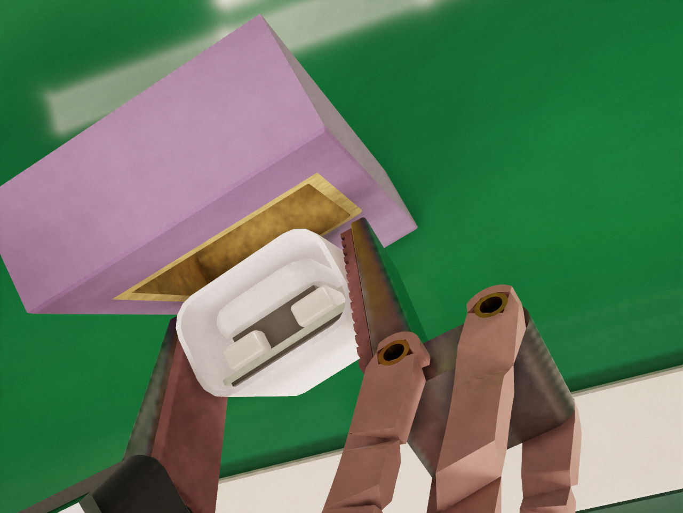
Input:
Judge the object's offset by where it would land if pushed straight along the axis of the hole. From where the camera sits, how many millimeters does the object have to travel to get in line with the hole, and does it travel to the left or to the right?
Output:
1 mm, to the left

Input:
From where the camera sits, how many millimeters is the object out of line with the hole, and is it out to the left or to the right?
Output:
1 mm, to the right

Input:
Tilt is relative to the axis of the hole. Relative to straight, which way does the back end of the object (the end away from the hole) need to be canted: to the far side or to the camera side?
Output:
Far side

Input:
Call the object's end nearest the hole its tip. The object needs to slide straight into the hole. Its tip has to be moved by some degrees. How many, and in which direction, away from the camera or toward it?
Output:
8.8 degrees, toward the camera.

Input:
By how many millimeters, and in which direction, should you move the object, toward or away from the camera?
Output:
12 mm toward the camera

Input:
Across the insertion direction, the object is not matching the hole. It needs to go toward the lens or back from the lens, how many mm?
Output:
Toward the lens, 12 mm.

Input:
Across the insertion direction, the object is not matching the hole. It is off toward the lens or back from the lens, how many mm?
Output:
Back from the lens, 12 mm.

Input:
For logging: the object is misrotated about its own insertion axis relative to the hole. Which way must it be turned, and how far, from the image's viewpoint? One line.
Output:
clockwise 2.4 degrees

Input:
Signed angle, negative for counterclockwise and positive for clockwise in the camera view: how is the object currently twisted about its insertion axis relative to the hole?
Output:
-2.4°

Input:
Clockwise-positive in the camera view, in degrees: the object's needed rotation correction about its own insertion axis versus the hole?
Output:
2.4°
